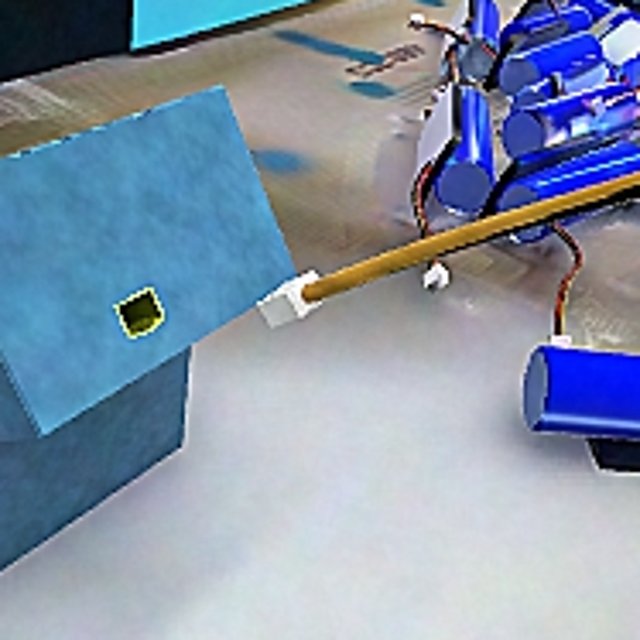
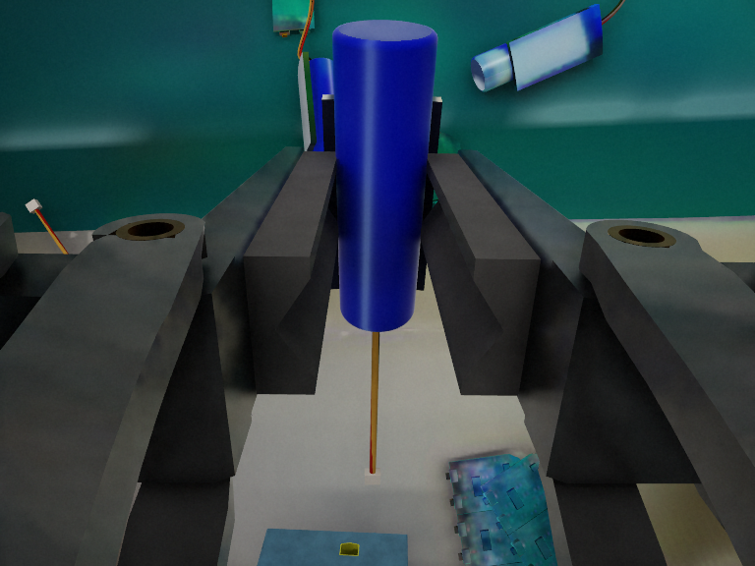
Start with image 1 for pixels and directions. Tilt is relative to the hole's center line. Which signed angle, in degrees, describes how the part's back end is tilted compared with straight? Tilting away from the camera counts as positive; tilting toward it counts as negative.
-4°
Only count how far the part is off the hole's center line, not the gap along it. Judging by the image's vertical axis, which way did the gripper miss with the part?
Down
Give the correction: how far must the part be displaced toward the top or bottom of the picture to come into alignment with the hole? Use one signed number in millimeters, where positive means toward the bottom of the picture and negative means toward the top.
-2 mm
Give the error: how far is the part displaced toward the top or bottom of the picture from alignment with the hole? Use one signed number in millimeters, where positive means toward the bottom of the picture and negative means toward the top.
+2 mm
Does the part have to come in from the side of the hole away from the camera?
No
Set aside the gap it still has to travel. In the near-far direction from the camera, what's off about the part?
It's too near the camera.
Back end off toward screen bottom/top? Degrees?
Toward screen top, 13°
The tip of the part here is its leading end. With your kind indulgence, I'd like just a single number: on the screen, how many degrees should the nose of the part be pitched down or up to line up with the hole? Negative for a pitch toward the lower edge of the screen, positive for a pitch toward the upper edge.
+13°
